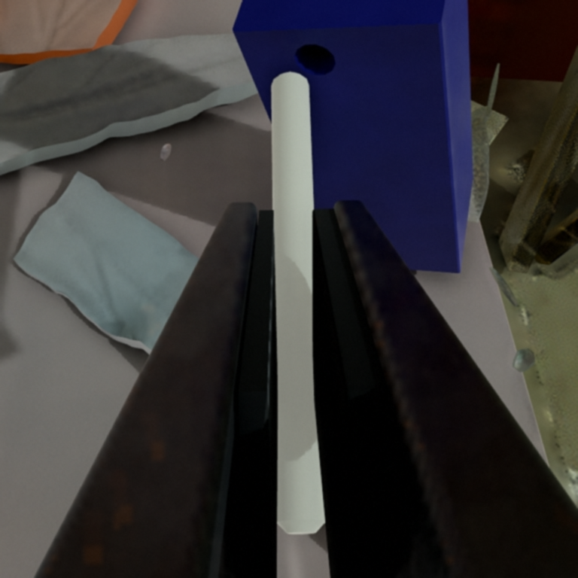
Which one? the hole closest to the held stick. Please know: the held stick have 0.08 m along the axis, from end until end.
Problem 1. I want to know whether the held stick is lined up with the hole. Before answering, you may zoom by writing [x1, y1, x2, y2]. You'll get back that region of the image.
[160, 20, 400, 260]
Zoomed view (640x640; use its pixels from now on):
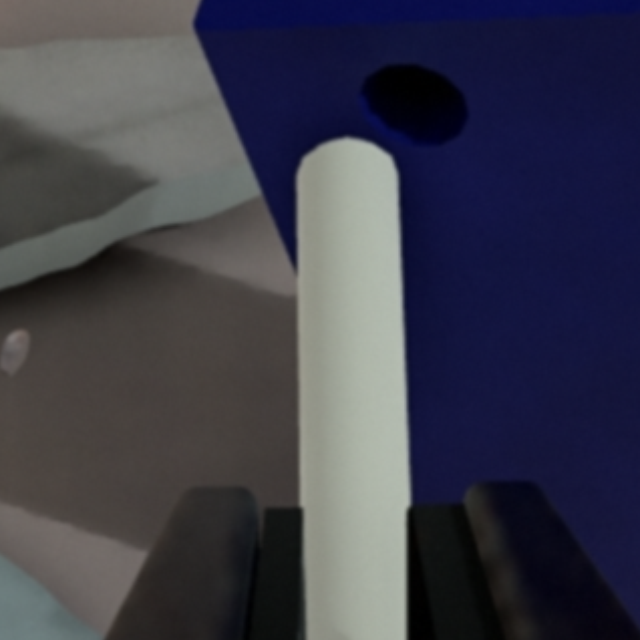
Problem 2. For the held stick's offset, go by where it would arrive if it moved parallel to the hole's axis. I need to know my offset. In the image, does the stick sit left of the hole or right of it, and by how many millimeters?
Left of it, 3.5 mm
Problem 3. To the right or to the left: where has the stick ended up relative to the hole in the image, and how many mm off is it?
To the left, 3.5 mm
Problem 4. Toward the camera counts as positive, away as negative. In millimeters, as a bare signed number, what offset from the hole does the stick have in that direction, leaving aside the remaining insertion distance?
-2.7
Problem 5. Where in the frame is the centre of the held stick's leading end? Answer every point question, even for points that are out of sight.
(346, 157)
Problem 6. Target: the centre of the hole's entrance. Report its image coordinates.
(413, 106)
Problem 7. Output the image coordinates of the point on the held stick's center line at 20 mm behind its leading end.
(352, 398)
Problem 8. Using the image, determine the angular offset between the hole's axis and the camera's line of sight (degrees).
47 degrees
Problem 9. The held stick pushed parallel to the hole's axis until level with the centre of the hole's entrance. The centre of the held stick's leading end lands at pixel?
(358, 117)
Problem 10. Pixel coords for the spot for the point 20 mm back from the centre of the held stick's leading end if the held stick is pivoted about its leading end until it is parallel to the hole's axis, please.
(279, 390)
